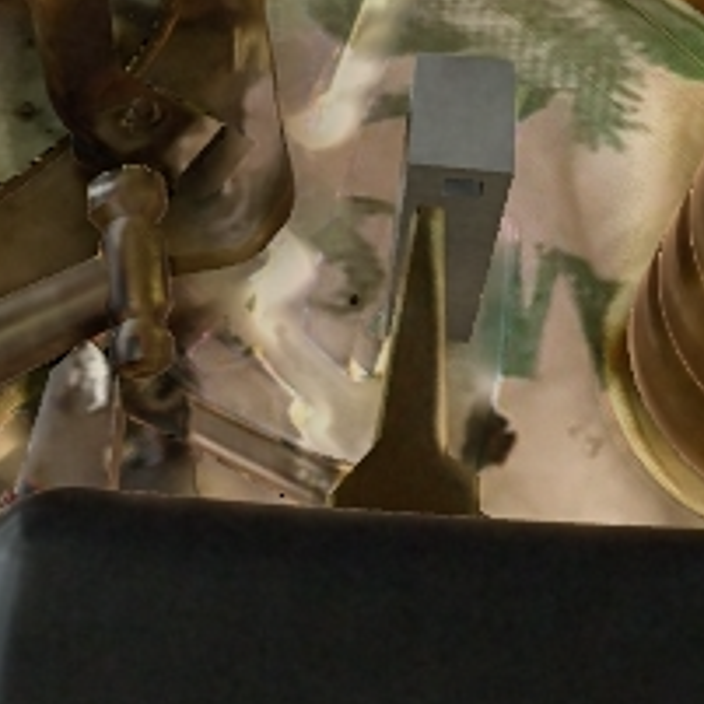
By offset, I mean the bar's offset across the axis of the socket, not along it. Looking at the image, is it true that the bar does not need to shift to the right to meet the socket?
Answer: No
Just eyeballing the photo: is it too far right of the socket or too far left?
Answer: It's too far left.
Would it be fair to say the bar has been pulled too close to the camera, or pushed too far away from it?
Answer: pulled
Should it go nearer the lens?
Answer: No
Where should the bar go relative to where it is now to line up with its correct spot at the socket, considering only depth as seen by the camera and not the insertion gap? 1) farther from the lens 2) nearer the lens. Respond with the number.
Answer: 1
